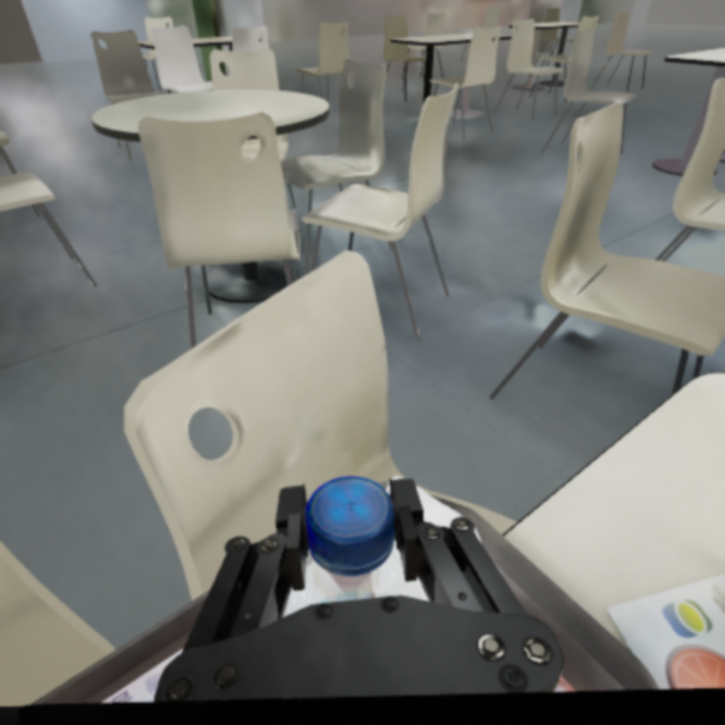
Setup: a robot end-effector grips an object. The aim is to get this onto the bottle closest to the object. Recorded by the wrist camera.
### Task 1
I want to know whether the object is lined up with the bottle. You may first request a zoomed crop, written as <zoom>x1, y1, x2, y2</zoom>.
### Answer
<zoom>260, 460, 420, 620</zoom>
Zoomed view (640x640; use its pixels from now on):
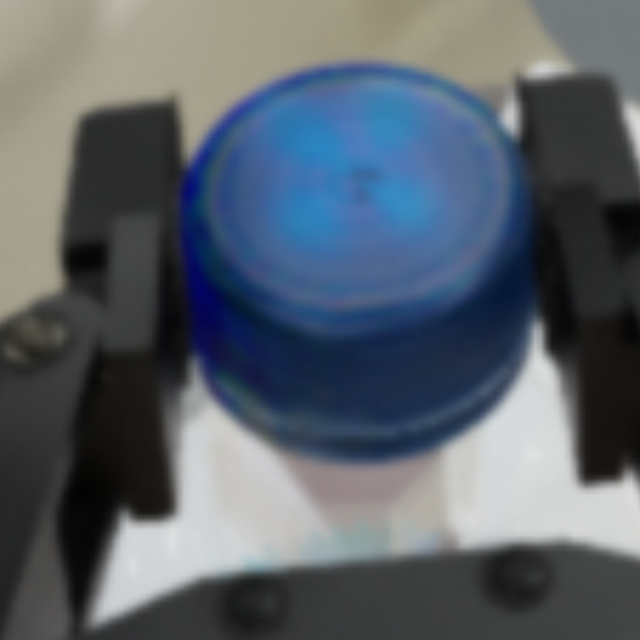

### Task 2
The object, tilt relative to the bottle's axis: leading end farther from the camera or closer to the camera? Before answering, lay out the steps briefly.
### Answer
If it were straight, the object would be seen about 32° from end-on
It's seen about 39° from end-on
Its back end leans 39 - 32 = 7° farther from the camera, so its leading end points closer to the camera
Answer: Closer

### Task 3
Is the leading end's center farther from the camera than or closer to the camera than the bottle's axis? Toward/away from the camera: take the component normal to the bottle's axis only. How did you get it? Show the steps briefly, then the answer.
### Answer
Leading end at (362, 314), bottle at (343, 389)
Gap along the axis ≈ 9.3 mm
Pushed straight on, it lands at (364, 370)
Its miss has a component of 17.5 px farther from the camera
Scale that way ≈ 9.97 px/mm
Offset = 17.5 / 9.97 = 1.8 mm
Answer: Farther

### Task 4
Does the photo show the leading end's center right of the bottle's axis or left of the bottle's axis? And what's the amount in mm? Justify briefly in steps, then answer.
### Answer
Leading end at (362, 314), bottle at (343, 389)
Gap along the axis ≈ 9.3 mm
Pushed straight on, it lands at (364, 370)
Its miss has a component of 21.8 px right
Scale that way ≈ 10.71 px/mm
Offset = 21.8 / 10.71 = 2.0 mm
Answer: Right, 2.0 mm

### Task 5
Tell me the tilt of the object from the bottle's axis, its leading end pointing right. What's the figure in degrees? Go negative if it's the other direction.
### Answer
0

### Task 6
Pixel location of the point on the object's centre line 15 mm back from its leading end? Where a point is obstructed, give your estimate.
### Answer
(357, 199)

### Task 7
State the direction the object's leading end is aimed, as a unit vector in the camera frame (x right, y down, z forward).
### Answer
[0.02, 0.86, 0.52]

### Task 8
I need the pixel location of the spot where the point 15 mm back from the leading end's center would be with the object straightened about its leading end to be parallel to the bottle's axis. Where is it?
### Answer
(359, 217)
